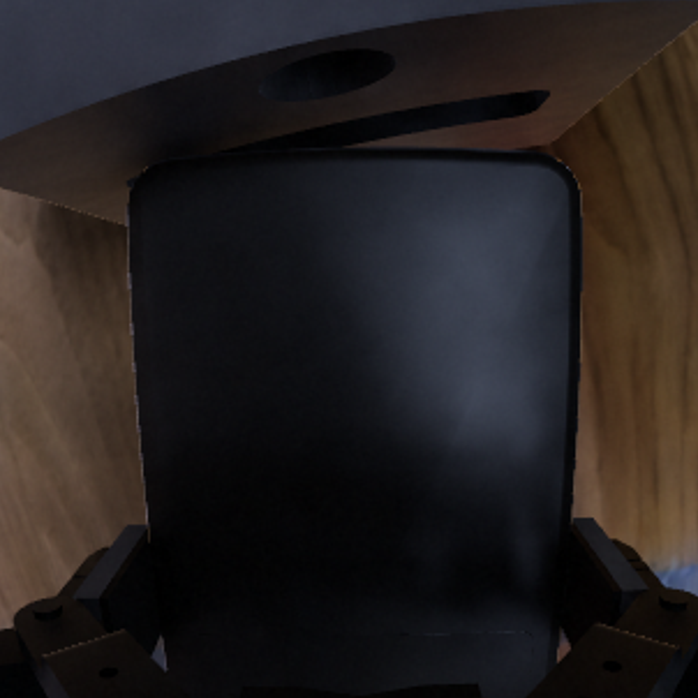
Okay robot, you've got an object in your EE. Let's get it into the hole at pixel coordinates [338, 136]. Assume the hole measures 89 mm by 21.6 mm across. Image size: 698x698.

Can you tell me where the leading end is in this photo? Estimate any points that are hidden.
(353, 151)
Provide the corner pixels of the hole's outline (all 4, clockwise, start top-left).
(118, 181), (556, 87), (532, 114), (149, 196)
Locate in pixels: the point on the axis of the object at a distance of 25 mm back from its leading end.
(355, 282)
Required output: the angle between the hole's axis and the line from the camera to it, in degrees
75.8 deg
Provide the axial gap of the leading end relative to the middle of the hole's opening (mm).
7.4 mm
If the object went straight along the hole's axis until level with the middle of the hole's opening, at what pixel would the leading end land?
(345, 115)
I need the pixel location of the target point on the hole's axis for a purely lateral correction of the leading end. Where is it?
(345, 169)
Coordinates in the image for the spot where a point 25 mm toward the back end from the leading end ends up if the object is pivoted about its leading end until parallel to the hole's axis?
(382, 279)
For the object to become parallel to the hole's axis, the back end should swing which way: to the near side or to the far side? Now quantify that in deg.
near side, 1.1 deg
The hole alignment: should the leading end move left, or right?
left
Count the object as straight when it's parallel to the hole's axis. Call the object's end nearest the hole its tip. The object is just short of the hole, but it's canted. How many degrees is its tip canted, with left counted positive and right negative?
-11.4°
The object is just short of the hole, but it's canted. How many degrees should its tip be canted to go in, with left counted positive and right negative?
+11.4°
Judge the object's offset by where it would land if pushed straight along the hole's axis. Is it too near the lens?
Yes
